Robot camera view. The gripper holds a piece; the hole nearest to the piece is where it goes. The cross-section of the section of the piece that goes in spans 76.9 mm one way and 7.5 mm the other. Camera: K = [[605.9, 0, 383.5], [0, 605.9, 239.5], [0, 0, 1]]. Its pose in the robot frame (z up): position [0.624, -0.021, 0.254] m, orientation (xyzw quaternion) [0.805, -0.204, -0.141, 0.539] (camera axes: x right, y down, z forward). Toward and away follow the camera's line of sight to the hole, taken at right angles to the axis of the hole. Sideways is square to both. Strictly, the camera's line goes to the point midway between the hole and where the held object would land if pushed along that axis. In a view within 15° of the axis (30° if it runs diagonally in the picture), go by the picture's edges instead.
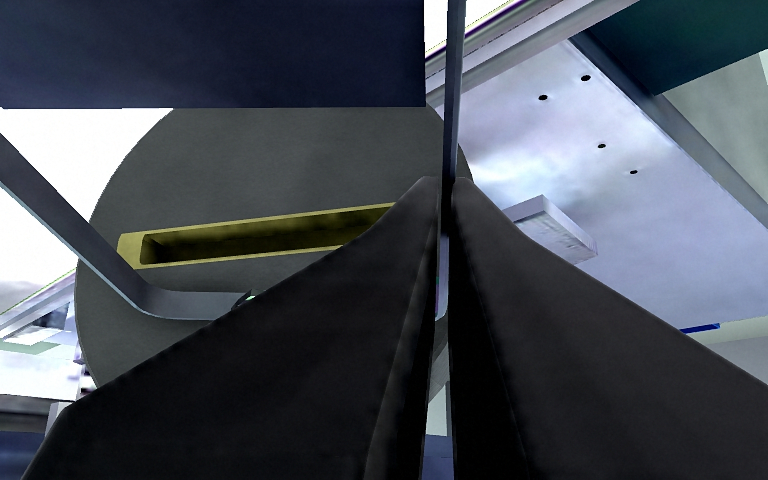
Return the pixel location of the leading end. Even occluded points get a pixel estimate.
[294, 309]
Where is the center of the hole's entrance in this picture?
[261, 236]
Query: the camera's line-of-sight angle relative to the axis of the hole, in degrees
34.2°
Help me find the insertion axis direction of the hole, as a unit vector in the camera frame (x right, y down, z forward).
[0.25, 0.37, 0.90]
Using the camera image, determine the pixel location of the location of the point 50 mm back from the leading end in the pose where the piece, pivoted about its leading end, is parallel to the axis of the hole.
[189, 236]
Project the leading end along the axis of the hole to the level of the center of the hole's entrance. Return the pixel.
[307, 319]
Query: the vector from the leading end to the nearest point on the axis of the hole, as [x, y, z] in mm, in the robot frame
[-15.3, 3.9, -25.3]
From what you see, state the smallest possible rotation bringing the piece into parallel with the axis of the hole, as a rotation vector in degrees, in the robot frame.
[5, -1, 10]
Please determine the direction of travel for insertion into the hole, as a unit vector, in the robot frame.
[-0.25, -0.97, 0.00]
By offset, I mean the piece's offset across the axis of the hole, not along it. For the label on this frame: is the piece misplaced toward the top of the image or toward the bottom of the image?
Bottom
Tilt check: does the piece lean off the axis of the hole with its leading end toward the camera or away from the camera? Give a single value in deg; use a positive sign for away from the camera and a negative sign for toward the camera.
4.5
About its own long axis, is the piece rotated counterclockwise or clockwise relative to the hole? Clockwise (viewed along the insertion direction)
Clockwise
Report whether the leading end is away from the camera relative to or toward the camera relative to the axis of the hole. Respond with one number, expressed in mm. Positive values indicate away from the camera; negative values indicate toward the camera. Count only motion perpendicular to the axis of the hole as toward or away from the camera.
-28.2
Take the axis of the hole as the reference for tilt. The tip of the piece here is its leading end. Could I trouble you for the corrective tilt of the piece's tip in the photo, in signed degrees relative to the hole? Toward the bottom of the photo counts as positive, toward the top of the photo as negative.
-10.7°
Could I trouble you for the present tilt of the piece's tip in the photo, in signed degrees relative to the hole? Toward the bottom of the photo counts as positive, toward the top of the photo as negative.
+10.7°
